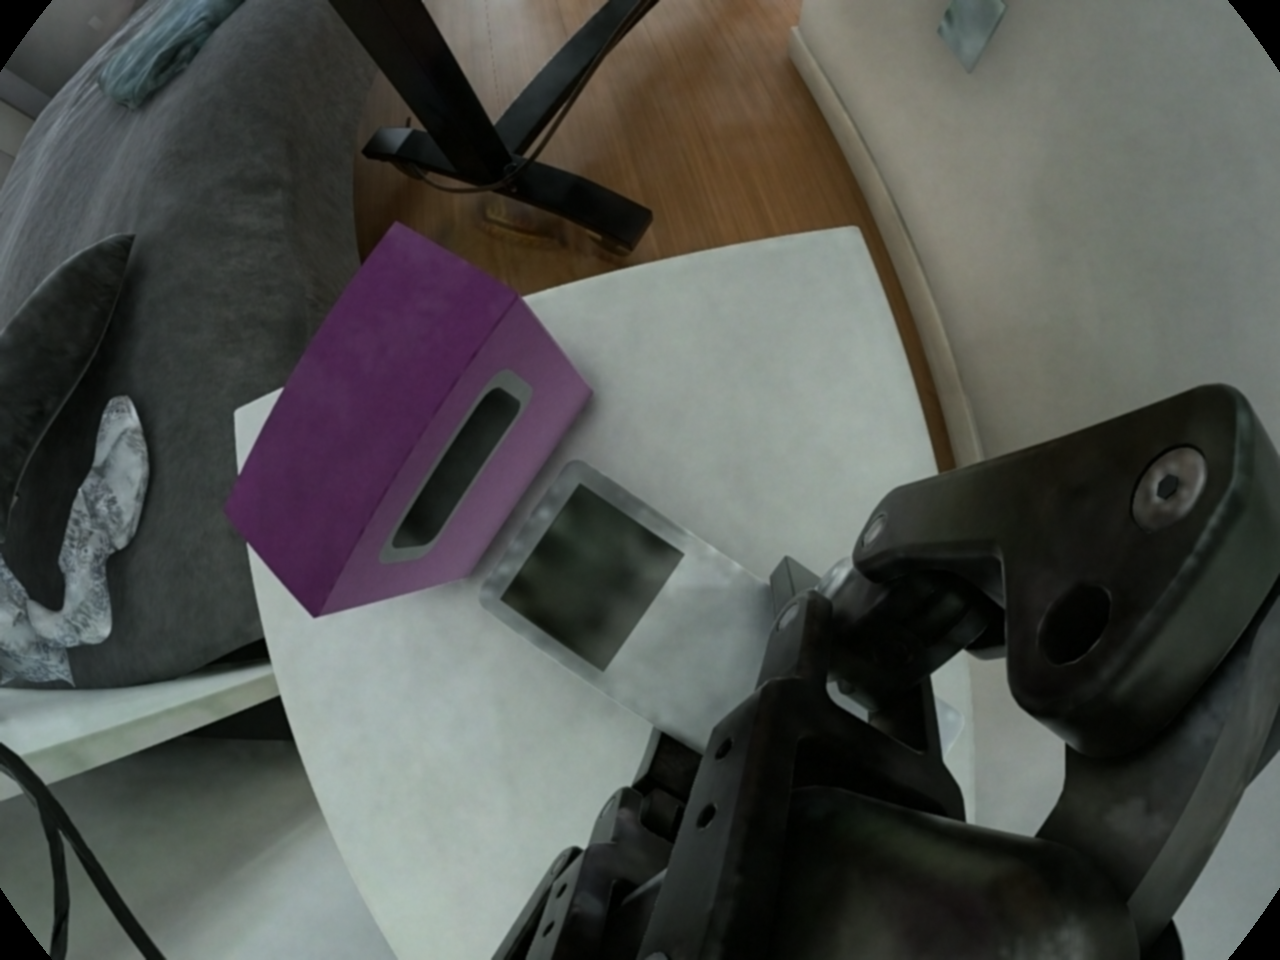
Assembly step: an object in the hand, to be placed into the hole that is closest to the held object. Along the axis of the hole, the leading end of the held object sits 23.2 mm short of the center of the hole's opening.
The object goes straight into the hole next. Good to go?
Not yet. Twist the object 7 degrees counterclockwise, as seen from its tail end. Then push it straight in.
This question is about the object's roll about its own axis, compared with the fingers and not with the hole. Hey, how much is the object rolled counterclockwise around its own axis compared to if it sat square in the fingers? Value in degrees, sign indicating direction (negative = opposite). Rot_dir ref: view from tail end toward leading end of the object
-20
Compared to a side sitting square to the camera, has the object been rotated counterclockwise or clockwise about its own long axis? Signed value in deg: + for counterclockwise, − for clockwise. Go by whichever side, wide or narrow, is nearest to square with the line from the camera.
4
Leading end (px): [526, 528]
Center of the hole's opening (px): [457, 472]
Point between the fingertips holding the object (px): [753, 652]
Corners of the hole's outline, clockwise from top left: [493, 382], [524, 403], [431, 544], [385, 549]
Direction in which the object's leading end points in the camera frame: [-0.83, -0.56, 0.09]
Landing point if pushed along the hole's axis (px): [456, 473]
